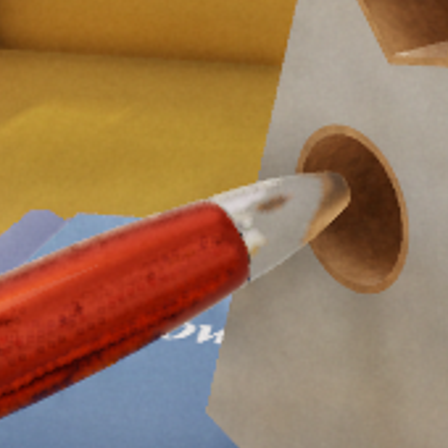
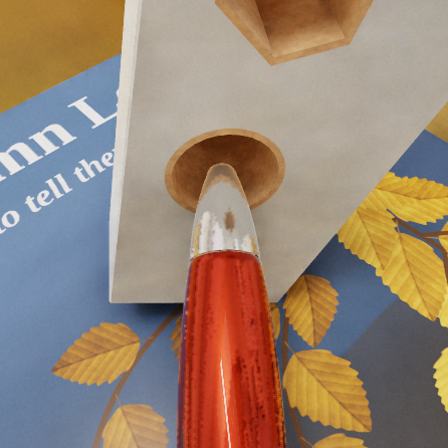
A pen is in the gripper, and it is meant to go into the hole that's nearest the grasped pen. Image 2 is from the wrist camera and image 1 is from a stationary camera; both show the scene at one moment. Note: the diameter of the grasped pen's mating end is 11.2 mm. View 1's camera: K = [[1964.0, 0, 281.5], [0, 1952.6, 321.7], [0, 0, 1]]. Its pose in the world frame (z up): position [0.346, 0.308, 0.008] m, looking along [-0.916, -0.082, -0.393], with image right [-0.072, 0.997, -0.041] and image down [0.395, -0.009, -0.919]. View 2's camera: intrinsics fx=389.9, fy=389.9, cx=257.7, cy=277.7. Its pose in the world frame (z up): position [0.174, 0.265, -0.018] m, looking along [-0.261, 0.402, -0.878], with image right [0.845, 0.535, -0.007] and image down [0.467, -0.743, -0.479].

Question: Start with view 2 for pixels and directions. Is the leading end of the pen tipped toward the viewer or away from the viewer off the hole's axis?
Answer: toward
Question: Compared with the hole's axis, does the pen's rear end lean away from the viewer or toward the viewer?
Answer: away
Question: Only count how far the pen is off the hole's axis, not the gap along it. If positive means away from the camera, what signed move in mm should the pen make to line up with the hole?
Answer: +2.7 mm
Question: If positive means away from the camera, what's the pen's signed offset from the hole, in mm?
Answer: -2.7 mm
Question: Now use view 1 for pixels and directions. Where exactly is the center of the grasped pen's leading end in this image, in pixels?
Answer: (342,187)
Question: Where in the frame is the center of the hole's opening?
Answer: (350,209)
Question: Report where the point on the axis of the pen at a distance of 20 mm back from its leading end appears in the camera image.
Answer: (184,261)
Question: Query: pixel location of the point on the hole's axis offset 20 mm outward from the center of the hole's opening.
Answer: (201,257)
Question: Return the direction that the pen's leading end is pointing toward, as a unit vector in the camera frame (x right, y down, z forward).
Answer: [0.83, -0.41, 0.38]
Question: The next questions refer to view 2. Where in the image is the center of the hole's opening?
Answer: (226,178)
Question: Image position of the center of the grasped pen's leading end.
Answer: (221,169)
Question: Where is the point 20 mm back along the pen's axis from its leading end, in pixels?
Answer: (226,297)
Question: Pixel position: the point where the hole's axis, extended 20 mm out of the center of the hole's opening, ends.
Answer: (247,289)
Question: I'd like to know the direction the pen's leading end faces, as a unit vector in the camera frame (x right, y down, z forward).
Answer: [-0.06, -0.95, 0.30]
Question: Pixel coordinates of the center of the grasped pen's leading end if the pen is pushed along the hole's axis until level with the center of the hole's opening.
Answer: (221,166)
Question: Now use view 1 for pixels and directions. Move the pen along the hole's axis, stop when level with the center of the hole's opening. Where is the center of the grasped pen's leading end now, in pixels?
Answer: (346,185)
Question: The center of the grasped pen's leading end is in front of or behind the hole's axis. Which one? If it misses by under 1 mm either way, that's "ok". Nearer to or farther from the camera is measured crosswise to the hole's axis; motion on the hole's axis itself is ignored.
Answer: ok
